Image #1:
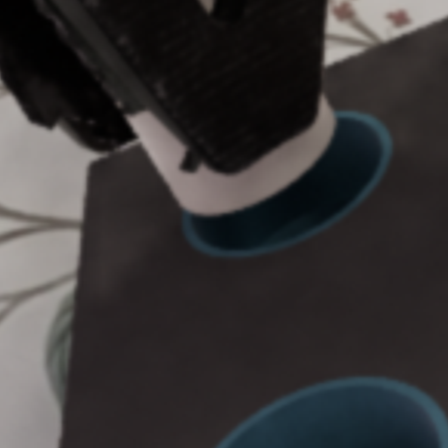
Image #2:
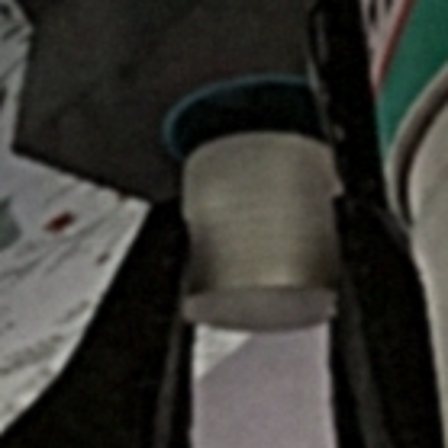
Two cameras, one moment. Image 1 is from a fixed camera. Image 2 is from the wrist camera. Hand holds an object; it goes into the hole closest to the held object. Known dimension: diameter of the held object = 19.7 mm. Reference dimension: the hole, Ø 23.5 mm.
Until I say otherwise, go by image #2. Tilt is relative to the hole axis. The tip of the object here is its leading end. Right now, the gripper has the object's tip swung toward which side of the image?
Right
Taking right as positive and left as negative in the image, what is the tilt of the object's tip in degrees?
4°
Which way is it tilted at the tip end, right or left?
right
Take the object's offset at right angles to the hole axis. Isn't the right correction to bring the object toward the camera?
Yes
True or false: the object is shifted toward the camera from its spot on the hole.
False
